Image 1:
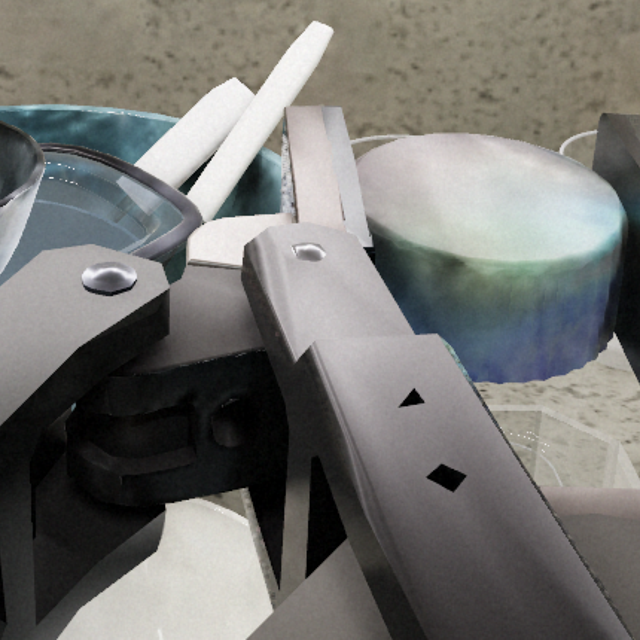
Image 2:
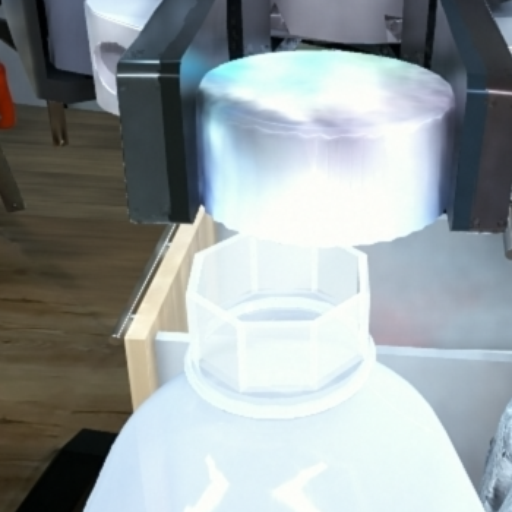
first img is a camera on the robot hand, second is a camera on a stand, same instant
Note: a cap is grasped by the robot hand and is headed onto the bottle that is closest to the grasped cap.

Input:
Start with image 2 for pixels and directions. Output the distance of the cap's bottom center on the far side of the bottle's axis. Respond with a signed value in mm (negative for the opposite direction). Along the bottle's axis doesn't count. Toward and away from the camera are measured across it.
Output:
-7.3
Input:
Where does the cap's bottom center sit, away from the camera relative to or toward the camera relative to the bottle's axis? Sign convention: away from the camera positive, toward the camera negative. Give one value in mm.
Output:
-7.3
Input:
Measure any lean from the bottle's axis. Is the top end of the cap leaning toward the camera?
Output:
No
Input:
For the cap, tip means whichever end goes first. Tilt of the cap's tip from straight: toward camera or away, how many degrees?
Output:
Toward, 4°
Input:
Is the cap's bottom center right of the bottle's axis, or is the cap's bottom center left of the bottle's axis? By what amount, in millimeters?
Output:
right, 6.6 mm
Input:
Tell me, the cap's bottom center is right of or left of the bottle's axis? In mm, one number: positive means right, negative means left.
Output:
6.6
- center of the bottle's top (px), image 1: (525, 466)
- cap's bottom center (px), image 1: (471, 301)
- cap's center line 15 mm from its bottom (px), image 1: (485, 193)
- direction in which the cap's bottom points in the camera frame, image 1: [-0.03, 0.92, 0.40]
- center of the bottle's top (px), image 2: (280, 274)
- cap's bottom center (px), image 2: (327, 190)
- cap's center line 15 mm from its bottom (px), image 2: (327, 84)
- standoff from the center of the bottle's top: 18.6 mm
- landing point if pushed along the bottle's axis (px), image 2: (325, 301)
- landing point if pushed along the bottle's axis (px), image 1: (458, 431)
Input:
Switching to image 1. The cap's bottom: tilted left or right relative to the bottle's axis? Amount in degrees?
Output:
left, 1 degree
